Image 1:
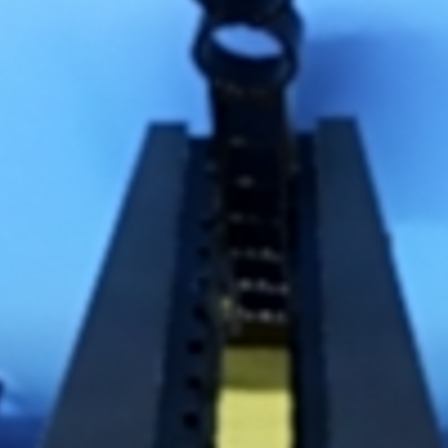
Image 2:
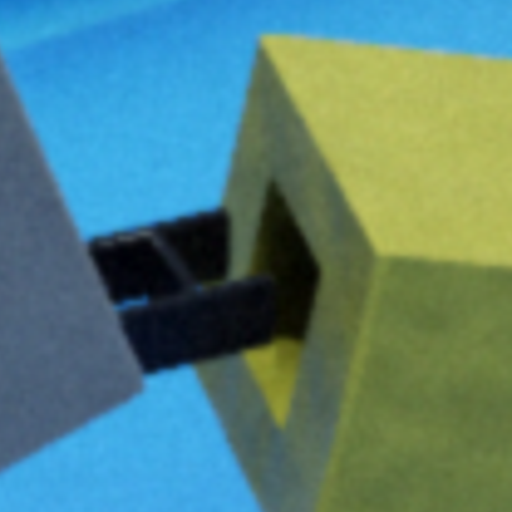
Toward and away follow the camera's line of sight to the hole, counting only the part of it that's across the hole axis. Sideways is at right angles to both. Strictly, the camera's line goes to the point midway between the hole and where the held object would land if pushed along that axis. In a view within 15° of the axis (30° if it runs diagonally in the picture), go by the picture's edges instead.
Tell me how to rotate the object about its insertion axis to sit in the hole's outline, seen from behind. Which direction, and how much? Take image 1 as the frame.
Counterclockwise, 11 degrees
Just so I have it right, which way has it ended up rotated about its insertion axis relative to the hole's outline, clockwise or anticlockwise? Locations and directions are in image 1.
Clockwise
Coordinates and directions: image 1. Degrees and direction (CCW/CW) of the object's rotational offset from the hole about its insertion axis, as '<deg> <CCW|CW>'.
11 CW
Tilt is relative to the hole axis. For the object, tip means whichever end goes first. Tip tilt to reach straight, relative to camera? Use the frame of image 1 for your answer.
10° away from the camera.
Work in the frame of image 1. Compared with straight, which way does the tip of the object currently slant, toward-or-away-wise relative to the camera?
Toward the camera
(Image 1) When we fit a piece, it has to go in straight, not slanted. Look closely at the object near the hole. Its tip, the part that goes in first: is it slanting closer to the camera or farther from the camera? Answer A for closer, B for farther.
A
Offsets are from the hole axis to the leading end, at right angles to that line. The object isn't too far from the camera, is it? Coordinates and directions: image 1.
No, it isn't.
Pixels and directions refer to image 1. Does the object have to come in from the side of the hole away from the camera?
No
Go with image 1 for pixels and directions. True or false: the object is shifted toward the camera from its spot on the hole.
True
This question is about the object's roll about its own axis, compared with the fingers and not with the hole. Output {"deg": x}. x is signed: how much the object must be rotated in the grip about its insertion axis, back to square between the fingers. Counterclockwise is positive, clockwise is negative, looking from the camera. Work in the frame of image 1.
{"deg": 9}
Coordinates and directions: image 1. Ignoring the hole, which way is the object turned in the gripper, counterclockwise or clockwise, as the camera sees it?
It's turned clockwise in the gripper.
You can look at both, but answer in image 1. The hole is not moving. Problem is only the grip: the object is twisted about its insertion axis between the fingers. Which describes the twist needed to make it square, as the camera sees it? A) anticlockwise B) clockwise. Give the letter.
A
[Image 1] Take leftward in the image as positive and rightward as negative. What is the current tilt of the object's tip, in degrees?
-16°
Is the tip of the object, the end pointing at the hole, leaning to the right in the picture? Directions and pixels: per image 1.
Yes
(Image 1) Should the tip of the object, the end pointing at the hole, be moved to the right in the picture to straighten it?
No
